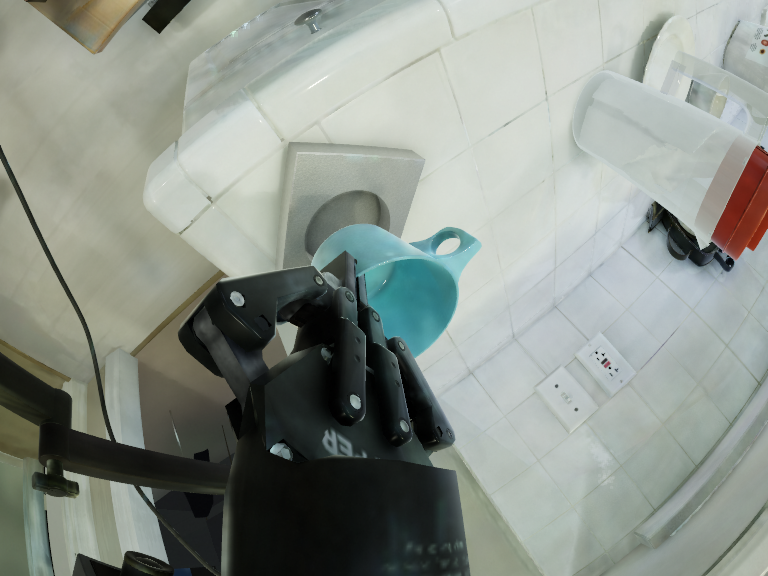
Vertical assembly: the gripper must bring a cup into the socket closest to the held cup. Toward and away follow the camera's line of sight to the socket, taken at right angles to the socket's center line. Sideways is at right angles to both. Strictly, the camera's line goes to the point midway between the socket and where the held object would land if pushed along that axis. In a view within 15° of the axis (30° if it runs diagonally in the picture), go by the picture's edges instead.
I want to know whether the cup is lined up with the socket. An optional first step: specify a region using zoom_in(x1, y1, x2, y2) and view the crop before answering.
zoom_in(240, 140, 470, 370)
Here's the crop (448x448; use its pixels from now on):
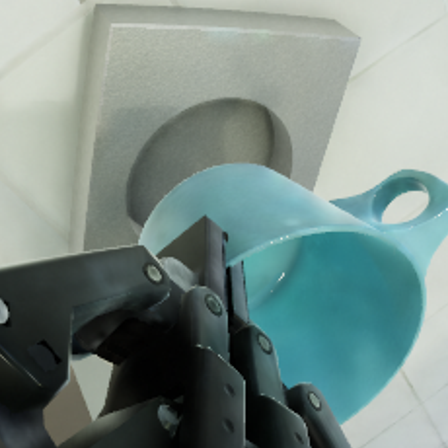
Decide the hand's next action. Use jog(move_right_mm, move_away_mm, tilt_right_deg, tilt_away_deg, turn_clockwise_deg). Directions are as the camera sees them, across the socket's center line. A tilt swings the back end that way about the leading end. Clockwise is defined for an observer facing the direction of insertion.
jog(10.9, 6.2, 0, 5, 0)
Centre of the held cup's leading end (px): [221, 242]
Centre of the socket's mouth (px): [213, 182]
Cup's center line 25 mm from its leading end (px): [248, 281]
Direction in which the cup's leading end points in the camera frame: [-0.43, -0.59, 0.69]
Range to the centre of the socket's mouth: 29.3 cm
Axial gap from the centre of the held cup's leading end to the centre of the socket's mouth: 37.4 mm
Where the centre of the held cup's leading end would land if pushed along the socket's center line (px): [185, 189]
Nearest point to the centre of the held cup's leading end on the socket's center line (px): [251, 235]
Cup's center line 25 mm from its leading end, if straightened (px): [250, 284]
